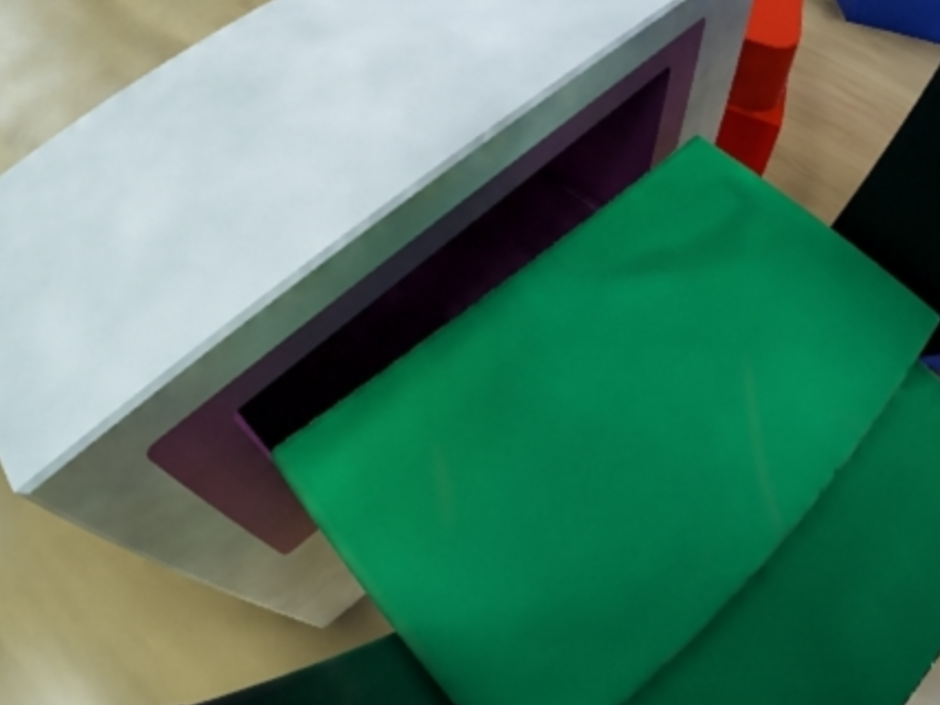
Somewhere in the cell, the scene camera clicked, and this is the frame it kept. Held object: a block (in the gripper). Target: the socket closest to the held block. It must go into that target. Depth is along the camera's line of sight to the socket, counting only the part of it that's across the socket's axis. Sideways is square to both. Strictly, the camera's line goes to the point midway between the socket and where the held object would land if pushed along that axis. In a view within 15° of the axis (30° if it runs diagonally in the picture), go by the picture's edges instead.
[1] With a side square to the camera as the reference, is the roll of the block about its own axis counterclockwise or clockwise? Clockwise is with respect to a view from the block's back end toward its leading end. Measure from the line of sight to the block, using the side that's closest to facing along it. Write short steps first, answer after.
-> Across its leading end, its midline runs from (311,499) to (680,211)
Square to the camera, that would run from (347,514) to (684,164)
So it's rolled about 20° clockwise
Answer: clockwise
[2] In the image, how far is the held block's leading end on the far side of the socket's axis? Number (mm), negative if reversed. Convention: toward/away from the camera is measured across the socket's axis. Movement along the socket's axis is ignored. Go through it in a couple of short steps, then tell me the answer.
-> Leading end at (519,343), socket at (497,296)
Gap along the axis ≈ 5.3 mm
Pushed straight in, it lands at (489,317)
Its miss has a component of 8.1 px farther from the camera
Scale that way ≈ 2.99 px/mm
Offset = 8.1 / 2.99 = 2.7 mm
Answer: 2.7
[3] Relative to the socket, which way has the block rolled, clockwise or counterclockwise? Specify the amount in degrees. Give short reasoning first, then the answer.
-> Across its leading end, its midline runs from (311,499) to (680,211)
Matched to the socket, that would run from (310,498) to (679,213)
So it's rolled about 1° counterclockwise
Answer: counterclockwise, 1°
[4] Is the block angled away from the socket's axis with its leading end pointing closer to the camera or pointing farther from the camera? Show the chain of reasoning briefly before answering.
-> If it were straight, the block would be seen about 72° from end-on
It's seen about 68° from end-on
Its back end leans 72 - 68 = 4° closer to the camera, so its leading end points farther from the camera
Answer: farther
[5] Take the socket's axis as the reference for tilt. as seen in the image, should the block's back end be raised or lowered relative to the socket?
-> it should be raised.
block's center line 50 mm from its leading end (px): (817,633)
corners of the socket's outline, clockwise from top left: (230,415), (672,63), (635,231), (321,513)
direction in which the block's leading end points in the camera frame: [-0.60, -0.59, 0.54]
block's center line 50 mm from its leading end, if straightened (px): (832,606)
